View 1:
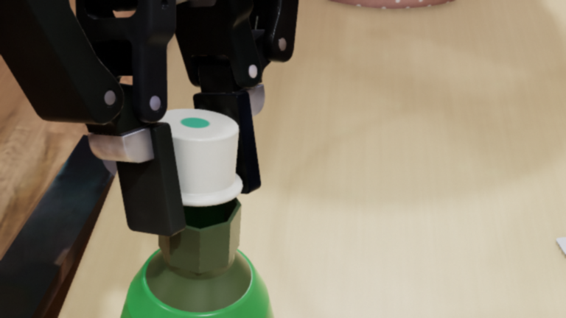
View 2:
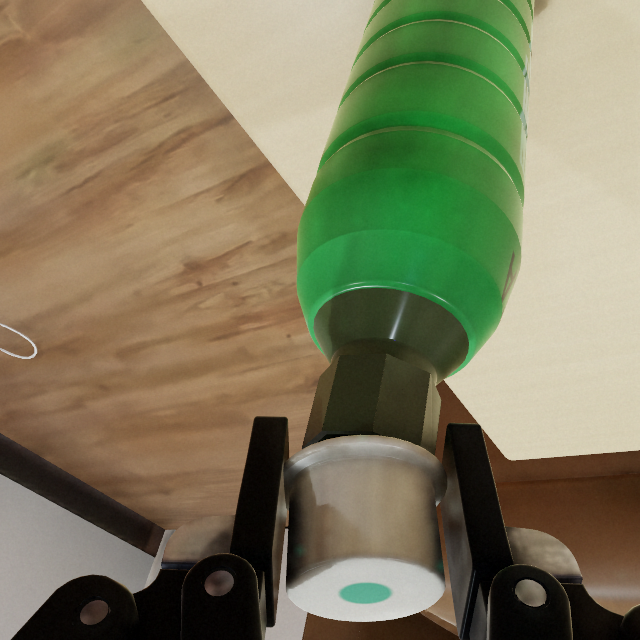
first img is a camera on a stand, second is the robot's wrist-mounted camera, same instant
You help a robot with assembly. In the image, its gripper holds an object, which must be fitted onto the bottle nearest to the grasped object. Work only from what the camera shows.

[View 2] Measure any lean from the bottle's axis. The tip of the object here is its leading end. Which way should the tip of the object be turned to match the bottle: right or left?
Right
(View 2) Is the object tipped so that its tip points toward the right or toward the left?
Its tip points toward the left.
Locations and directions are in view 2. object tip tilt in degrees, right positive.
-11.7
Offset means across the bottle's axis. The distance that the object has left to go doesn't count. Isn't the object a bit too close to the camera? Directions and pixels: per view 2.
Yes
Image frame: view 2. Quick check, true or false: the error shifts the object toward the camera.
True
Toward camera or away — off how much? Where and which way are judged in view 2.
4.1 mm toward the camera.
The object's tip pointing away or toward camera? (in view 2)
away
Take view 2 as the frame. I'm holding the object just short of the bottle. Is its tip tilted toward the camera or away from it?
Away from the camera.
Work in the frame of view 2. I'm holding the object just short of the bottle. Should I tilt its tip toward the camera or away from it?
Toward the camera.
